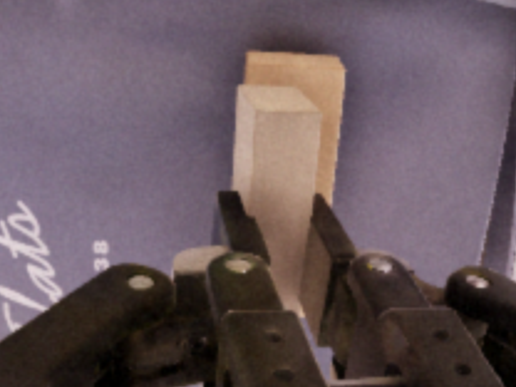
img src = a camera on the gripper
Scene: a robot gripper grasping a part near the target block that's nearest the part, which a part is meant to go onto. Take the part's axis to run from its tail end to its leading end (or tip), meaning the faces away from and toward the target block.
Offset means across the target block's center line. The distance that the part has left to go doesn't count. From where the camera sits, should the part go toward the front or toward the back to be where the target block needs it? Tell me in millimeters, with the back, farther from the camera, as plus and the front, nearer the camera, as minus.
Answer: -2.4 mm

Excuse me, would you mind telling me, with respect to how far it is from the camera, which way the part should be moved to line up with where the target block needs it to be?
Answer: Nearer the camera

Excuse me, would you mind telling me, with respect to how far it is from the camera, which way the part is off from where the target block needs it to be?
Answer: Too far from the camera

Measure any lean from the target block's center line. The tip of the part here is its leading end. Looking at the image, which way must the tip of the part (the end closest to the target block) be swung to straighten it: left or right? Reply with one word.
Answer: right

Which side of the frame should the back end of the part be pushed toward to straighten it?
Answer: Left

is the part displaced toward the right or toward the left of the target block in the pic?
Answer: toward the left

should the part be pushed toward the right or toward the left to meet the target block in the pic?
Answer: toward the right

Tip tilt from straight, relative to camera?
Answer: 2° away from the camera.

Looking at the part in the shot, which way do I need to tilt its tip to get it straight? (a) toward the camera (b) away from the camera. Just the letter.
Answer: a

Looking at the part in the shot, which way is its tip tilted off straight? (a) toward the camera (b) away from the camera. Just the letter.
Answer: b
